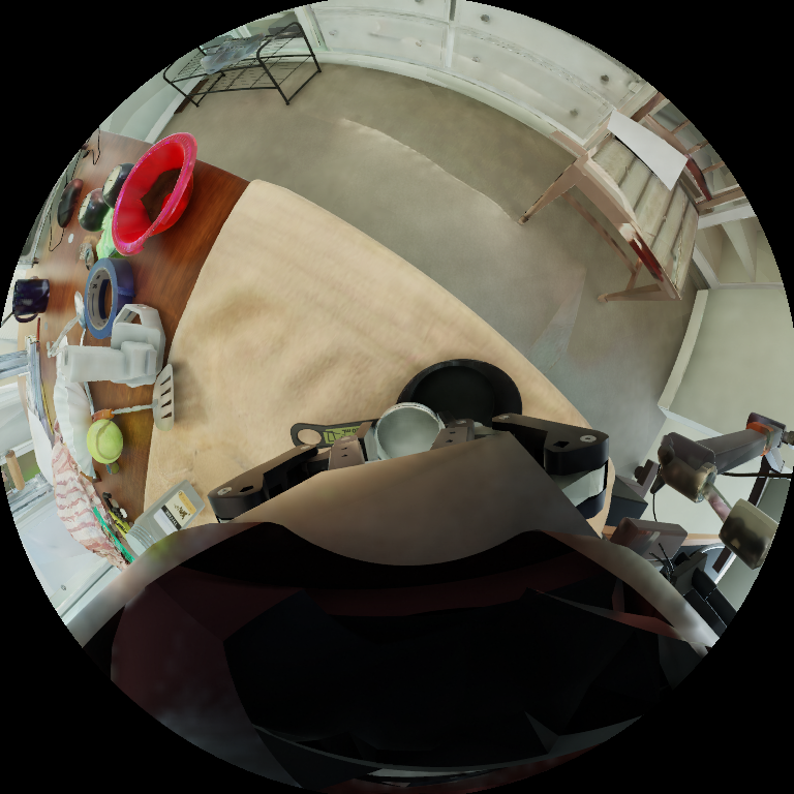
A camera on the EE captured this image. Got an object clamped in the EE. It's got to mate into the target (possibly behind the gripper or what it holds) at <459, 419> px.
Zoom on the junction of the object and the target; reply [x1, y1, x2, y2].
[270, 240, 610, 580]
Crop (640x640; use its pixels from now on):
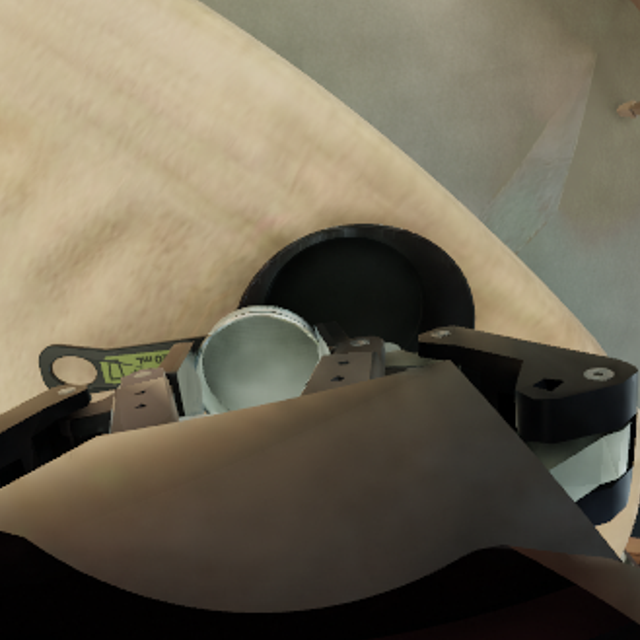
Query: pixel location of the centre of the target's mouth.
(356, 338)
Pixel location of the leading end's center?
(262, 364)
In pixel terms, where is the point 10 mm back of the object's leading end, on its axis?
(262, 376)
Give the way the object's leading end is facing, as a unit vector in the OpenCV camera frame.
[0.06, -0.25, 0.97]
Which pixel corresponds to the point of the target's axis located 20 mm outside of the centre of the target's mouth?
(366, 356)
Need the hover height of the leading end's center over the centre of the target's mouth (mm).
15 mm
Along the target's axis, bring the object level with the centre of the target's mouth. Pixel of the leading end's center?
(263, 350)
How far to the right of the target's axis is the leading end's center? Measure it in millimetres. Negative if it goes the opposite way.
-34
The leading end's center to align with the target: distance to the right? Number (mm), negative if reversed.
34
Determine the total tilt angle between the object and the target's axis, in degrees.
1.5°
